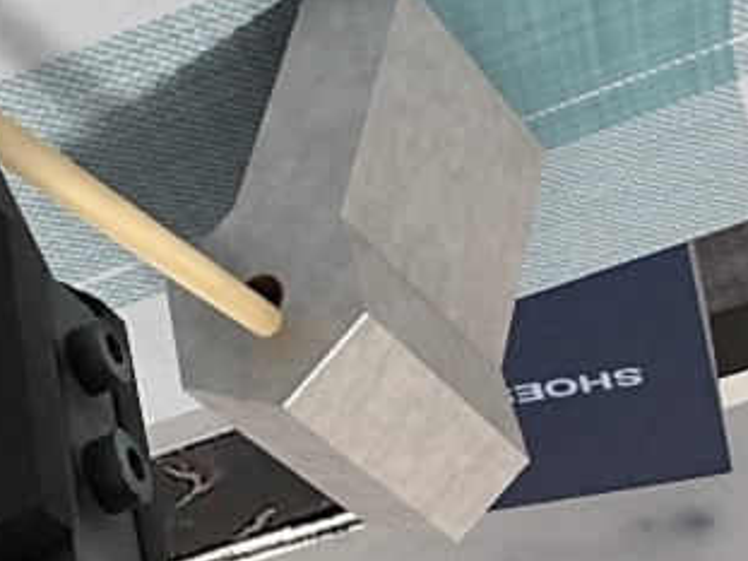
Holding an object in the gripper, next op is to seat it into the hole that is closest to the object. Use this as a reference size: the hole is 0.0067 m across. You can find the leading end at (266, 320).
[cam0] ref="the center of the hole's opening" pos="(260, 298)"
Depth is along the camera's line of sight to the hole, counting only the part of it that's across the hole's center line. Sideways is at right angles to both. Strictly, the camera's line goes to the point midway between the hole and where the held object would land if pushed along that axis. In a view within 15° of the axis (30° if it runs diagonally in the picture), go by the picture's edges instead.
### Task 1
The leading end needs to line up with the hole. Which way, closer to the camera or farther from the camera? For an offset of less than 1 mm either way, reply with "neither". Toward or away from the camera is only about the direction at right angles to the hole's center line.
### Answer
Farther

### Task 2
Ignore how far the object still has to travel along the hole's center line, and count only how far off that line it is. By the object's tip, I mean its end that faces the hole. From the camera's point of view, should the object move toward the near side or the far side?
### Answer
Toward the far side.

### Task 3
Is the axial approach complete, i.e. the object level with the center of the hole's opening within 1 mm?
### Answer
Yes
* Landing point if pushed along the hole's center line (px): (268, 321)
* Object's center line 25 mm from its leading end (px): (196, 272)
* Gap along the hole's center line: 0.4 mm

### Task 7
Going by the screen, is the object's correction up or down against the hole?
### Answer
The correction is up on the screen.

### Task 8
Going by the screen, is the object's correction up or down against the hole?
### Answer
The correction is up on the screen.

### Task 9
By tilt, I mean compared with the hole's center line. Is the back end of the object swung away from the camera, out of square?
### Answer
No

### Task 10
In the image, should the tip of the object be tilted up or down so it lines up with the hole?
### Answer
down

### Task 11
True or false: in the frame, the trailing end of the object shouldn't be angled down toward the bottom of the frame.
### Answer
True
